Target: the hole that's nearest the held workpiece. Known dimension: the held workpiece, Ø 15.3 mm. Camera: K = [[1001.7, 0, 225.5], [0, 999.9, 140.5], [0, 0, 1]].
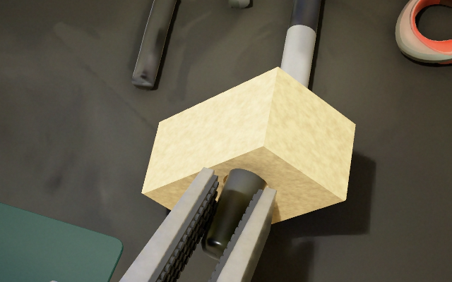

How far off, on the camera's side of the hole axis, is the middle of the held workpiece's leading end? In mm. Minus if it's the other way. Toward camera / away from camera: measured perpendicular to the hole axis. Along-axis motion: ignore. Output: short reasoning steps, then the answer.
Leading end at (247, 179), hole at (245, 184)
Gap along the axis ≈ 2.1 mm
Pushed straight in, it lands at (248, 175)
Its miss has a component of 9.5 px towards the camera
Scale that way ≈ 1.27 px/mm
Offset = 9.5 / 1.27 = 7.5 mm
Answer: 7.5
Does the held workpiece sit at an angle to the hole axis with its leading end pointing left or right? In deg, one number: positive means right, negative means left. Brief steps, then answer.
Leading end at (247, 179)
30 mm back along its center line: (219, 246)
If it were straight, that would be at (234, 248)
The difference has a component of 15.3 px left
At about 2.69 px/mm, that's 15.3 / 2.69 = 5.7 mm
Its back end leans asin(5.7 / 30) = 11° that way, so its leading end points right
Answer: 11
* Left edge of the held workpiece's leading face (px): (228, 172)
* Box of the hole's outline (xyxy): [223, 172, 268, 196]
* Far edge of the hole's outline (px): (243, 195)
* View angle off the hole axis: 61°
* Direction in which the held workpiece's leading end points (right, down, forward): [0.36, -0.80, 0.47]
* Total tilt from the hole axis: 11°
